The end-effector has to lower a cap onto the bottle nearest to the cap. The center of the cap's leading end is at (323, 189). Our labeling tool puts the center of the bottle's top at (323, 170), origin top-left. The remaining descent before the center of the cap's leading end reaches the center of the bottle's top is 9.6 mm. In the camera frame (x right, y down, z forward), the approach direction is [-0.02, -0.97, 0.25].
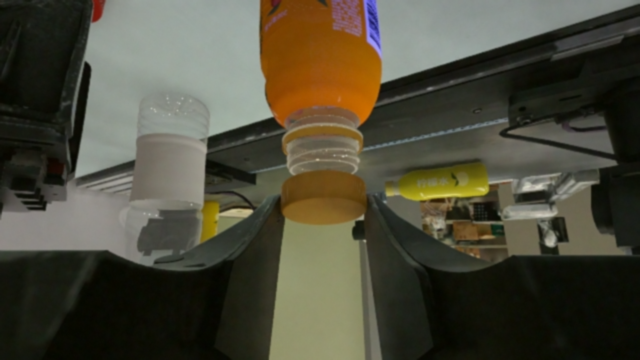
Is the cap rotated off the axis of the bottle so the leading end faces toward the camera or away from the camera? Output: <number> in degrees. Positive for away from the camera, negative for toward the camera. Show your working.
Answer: If it were straight, the cap would be seen about 78° from end-on
It's seen about 66° from end-on
Its tail end leans 78 - 66 = 12° toward the camera, so its leading end points away from the camera
Answer: 12
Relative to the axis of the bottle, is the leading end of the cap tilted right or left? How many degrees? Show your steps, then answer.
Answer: Leading end at (323, 189)
10 mm back along its center line: (323, 209)
If it were straight, that would be at (323, 210)
The difference has a component of 0.1 px right
At about 2.18 px/mm, that's 0.1 / 2.18 = 0.0 mm
Its tail end leans asin(0.0 / 10) = 0° that way
Answer: 0°
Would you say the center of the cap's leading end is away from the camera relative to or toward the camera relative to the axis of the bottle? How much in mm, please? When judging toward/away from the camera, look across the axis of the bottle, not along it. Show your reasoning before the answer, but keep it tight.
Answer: Leading end at (323, 189), bottle at (323, 170)
Gap along the axis ≈ 9.6 mm
Pushed straight on, it lands at (322, 169)
Its miss has a component of 1.3 px toward the camera
Scale that way ≈ 0.57 px/mm
Offset = 1.3 / 0.57 = 2.3 mm
Answer: Toward, 2.3 mm
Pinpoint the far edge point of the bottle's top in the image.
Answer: (323, 179)
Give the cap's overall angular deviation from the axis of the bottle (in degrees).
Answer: 11°
